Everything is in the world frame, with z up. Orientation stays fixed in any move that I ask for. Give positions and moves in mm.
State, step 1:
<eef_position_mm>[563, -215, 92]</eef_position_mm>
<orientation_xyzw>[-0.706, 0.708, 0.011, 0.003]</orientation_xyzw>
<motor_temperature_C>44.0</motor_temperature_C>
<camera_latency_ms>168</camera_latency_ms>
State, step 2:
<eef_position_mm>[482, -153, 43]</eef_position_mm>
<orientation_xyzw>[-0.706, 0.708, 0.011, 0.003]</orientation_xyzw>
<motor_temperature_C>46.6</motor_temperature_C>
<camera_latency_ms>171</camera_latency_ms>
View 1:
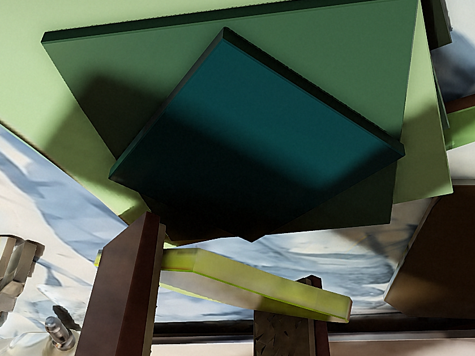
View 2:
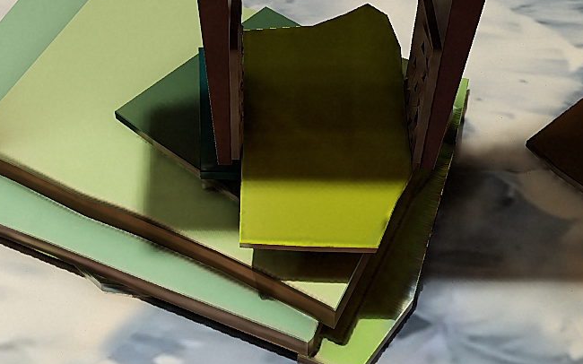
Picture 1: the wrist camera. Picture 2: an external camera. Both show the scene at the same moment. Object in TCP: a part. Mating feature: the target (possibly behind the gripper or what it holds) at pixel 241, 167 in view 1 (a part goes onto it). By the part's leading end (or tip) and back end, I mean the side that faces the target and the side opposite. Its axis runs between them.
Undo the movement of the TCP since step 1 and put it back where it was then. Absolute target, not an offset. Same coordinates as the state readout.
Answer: [563, -215, 92]
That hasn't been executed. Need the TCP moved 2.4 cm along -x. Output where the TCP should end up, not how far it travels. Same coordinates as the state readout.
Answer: [458, -153, 43]
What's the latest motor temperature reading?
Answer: 46.6 C
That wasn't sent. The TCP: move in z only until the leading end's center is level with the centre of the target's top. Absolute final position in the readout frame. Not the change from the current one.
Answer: [482, -153, 27]
